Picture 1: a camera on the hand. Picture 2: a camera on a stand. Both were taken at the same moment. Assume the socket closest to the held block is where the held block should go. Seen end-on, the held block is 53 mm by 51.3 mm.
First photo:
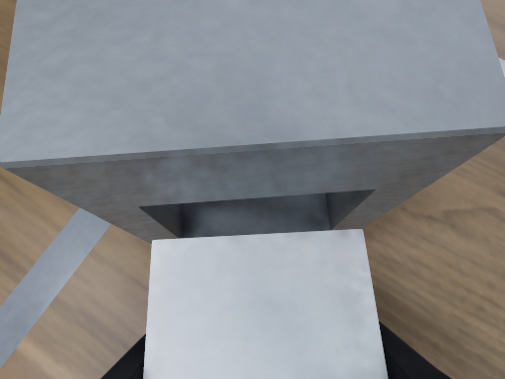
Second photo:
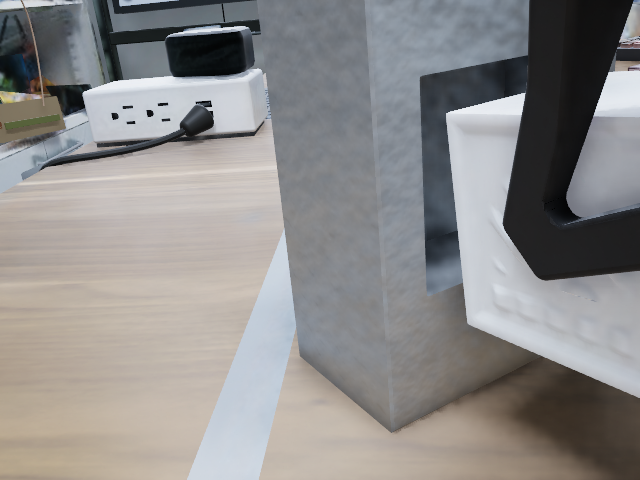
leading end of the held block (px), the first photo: (258, 254)
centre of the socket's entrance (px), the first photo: (257, 221)
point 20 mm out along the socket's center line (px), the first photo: (262, 288)
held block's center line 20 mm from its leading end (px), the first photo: (262, 321)
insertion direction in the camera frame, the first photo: [-0.07, -0.96, 0.29]
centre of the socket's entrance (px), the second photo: (508, 168)
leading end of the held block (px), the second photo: (536, 194)
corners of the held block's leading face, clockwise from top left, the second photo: (443, 112), (604, 71), (609, 259), (465, 324)
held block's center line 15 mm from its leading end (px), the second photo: (587, 203)
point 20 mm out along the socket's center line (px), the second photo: (573, 183)
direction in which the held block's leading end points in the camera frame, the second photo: [-0.49, -0.18, 0.85]
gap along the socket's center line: 10 mm
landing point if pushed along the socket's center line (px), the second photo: (507, 187)
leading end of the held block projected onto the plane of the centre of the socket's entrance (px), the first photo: (256, 224)

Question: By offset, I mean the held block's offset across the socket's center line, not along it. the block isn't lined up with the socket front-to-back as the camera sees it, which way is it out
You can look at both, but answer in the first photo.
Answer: back, away from the camera

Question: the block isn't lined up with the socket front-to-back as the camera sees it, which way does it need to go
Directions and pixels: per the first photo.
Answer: forward, toward the camera

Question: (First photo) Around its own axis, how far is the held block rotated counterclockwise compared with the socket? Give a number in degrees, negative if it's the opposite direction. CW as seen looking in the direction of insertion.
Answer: 1

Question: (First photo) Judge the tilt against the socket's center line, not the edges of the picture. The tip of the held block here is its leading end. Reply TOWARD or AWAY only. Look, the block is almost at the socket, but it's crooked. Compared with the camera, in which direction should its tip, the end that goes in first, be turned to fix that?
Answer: TOWARD

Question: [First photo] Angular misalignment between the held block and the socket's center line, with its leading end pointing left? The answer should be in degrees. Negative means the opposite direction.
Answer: -1

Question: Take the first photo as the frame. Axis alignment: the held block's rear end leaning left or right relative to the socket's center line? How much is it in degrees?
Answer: 1° left
